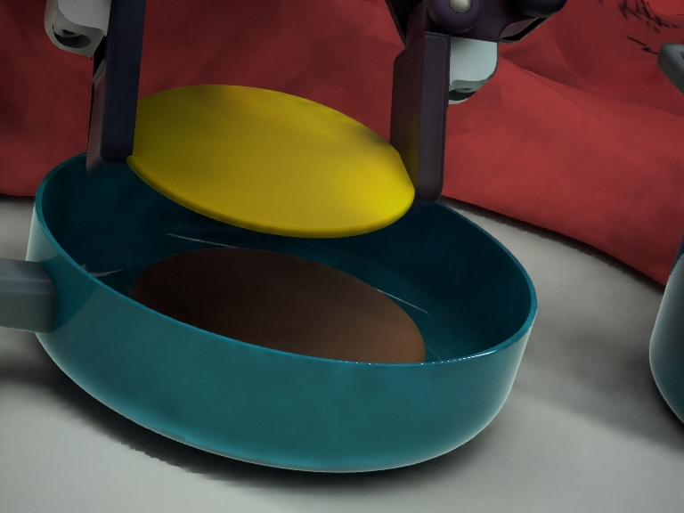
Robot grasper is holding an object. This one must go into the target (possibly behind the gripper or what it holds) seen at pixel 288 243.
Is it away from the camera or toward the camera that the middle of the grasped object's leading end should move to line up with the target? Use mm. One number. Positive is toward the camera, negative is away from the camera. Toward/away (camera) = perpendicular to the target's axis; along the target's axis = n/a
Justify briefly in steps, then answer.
Lower end at (266, 161), target at (288, 243)
Gap along the axis ≈ 17.2 mm
Pushed straight in, it lands at (249, 233)
Its miss has a component of 1.1 px away from the camera
Scale that way ≈ 1.78 px/mm
Offset = 1.1 / 1.78 = 0.6 mm
So: 0.6
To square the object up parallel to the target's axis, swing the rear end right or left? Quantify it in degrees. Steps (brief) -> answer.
Lower end at (266, 161)
10 mm back along its center line: (276, 120)
If it were straight, that would be at (276, 119)
The difference has a component of 0.5 px right
At about 4.67 px/mm, that's 0.5 / 4.67 = 0.1 mm
Its rear end leans asin(0.1 / 10) = 1° that way, so its lower end points left
So: Left, 1 degree
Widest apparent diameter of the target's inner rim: 499 px
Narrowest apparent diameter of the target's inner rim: 198 px
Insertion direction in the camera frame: [-0.23, 0.89, 0.39]
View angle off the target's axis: 67 degrees
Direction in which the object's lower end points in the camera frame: [-0.23, 0.85, 0.47]
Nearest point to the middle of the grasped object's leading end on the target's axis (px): (305, 172)
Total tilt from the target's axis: 5 degrees
